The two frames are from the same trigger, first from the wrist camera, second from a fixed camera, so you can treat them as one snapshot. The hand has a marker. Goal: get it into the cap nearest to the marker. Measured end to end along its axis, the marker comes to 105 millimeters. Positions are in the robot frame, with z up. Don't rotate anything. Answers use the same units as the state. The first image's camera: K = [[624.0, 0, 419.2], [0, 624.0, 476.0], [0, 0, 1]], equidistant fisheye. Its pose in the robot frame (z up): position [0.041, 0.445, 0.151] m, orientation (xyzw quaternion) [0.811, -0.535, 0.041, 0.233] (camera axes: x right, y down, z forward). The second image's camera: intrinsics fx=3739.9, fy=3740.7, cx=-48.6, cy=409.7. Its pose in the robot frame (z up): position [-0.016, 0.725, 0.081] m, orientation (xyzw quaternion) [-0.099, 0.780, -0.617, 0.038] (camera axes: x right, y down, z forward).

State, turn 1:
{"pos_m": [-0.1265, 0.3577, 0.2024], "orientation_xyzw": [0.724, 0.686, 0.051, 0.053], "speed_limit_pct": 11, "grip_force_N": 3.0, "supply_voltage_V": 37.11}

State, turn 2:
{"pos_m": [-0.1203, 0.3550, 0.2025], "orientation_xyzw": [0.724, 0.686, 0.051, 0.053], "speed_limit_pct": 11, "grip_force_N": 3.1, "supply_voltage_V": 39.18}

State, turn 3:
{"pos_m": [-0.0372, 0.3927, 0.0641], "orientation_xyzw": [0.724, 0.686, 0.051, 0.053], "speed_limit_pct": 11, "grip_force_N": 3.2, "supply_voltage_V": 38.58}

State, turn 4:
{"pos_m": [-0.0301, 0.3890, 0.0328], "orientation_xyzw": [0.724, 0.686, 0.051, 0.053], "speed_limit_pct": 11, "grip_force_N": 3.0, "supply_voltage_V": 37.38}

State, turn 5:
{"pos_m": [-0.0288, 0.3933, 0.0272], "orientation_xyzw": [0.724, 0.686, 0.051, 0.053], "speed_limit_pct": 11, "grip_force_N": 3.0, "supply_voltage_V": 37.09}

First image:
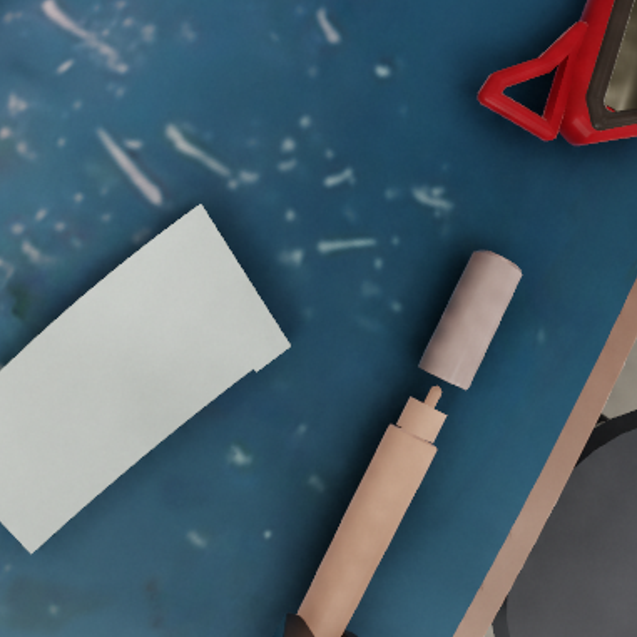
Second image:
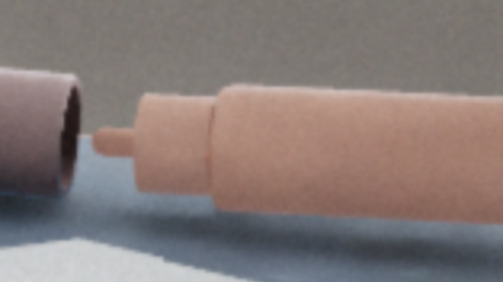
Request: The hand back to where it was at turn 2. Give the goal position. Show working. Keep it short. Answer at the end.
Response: Now at [-0.0288, 0.3933, 0.0272]
Move by [-0.0915, -0.0383, 0.1753]
x: -0.0288 - 0.0915 = -0.1203
y: 0.3933 - 0.0383 = 0.3550
z: 0.0272 + 0.1753 = 0.2025
=> [-0.1203, 0.3550, 0.2025]
